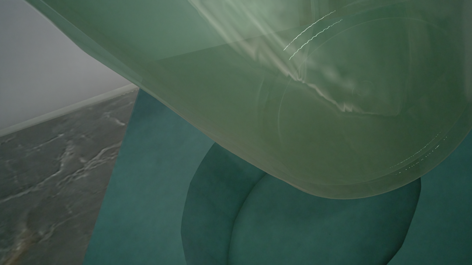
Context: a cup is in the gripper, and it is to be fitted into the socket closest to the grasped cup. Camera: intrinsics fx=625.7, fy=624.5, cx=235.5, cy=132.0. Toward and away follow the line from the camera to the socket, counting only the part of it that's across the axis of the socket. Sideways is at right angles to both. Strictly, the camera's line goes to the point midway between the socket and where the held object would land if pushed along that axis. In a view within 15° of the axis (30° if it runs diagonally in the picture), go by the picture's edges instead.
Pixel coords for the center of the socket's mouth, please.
(290, 191)
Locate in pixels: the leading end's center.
(366, 96)
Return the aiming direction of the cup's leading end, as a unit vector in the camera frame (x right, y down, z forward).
[0.51, 0.52, 0.69]
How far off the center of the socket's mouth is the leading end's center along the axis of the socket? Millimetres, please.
10.8 mm
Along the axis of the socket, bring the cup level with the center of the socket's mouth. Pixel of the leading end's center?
(380, 119)
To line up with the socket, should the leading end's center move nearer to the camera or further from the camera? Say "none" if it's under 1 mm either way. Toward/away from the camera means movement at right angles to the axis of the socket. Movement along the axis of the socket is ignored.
nearer
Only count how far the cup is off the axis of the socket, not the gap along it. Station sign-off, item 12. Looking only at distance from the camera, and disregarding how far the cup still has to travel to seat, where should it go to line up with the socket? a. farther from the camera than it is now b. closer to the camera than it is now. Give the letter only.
b
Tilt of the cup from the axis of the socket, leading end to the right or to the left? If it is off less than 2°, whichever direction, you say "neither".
neither
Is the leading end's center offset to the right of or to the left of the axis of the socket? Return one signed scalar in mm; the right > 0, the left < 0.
30.8
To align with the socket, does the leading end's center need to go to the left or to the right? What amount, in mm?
left, 30.8 mm
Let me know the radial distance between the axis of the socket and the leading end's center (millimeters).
30.8 mm
